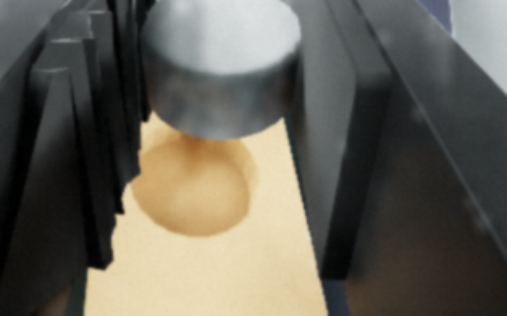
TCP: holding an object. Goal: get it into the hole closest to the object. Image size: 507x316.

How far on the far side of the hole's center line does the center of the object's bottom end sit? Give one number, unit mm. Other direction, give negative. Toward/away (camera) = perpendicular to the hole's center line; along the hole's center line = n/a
-5
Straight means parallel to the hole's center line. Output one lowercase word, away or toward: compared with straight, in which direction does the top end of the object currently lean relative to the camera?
away
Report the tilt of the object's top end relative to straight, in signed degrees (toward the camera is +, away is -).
-4°
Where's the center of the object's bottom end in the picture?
(221, 88)
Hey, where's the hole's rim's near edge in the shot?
(175, 233)
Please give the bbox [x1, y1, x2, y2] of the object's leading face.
[146, 45, 293, 144]
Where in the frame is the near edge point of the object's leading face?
(200, 142)
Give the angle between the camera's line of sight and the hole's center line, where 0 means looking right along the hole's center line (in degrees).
32°
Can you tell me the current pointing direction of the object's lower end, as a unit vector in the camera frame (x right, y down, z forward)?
[-0.07, 0.78, 0.62]
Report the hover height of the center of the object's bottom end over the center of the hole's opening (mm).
34 mm
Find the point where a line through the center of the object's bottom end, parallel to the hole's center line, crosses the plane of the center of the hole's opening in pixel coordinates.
(186, 189)
